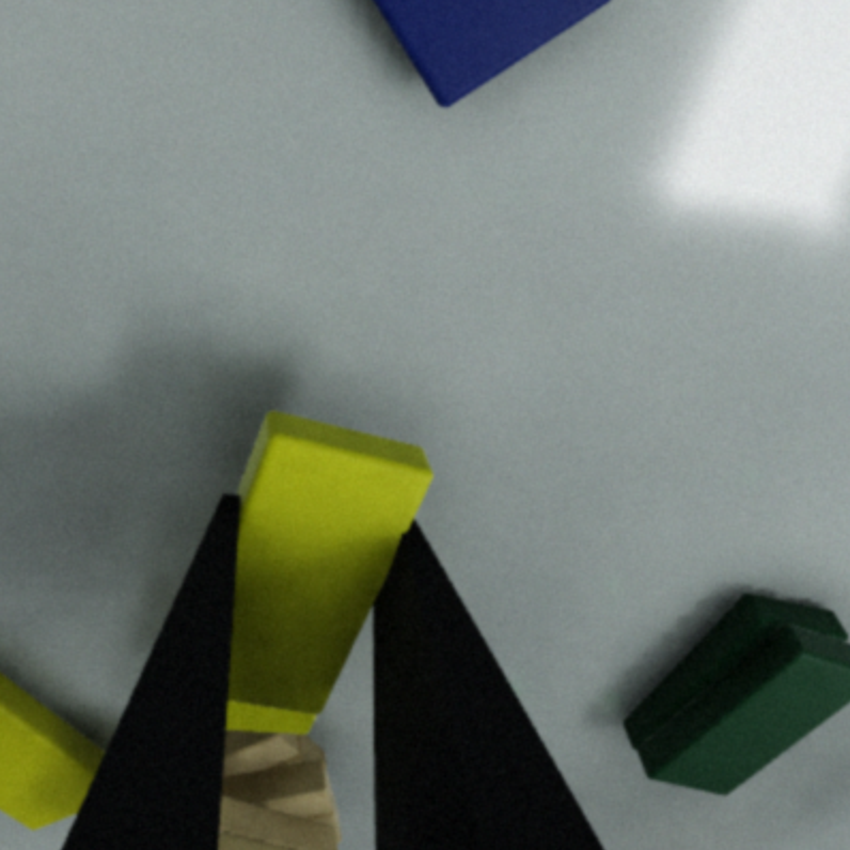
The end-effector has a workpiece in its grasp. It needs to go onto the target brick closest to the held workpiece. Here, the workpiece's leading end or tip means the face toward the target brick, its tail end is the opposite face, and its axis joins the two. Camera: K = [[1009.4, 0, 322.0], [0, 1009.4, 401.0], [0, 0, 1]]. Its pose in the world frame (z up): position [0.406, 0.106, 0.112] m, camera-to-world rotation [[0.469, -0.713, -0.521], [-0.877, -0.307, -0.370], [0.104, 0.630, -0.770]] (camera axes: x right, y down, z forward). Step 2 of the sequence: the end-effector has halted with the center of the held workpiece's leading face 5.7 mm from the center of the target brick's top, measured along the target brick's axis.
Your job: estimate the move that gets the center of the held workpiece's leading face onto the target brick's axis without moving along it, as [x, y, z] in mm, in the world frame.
[-27.0, -11.5, 0.0]
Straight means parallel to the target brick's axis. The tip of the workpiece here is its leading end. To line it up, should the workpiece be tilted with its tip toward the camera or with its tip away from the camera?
Tilt it 10° with its tip toward the camera.
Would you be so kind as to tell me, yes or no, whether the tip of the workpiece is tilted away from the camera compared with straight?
Yes
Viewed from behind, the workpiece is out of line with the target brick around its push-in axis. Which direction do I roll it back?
Counterclockwise
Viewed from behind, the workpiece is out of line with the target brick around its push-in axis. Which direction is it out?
Clockwise
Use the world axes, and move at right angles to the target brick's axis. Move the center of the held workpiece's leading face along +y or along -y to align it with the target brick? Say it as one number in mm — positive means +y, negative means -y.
-11
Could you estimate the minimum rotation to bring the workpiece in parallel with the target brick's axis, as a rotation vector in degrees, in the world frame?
[3, -9, 0]
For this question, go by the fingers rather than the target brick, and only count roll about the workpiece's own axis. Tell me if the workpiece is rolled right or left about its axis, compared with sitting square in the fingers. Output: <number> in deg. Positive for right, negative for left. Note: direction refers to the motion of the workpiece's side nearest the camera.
6
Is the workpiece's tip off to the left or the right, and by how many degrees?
The left, 2°
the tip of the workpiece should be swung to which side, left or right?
right
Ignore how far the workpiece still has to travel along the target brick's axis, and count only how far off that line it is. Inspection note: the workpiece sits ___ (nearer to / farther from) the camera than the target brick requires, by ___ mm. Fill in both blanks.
Nearer to, 29 mm
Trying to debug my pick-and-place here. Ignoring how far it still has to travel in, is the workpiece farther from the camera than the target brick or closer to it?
Closer
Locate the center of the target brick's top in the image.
(277, 656)
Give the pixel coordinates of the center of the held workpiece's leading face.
(293, 556)
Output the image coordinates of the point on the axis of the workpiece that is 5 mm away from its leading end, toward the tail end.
(297, 580)
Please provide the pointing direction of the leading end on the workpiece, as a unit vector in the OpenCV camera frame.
[-0.13, -0.49, 0.86]
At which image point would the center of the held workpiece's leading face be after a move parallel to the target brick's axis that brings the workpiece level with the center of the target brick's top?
(290, 525)
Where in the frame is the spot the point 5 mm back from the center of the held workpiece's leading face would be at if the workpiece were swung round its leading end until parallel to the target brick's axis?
(296, 585)
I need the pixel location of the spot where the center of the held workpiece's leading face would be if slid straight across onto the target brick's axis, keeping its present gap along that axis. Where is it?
(280, 687)
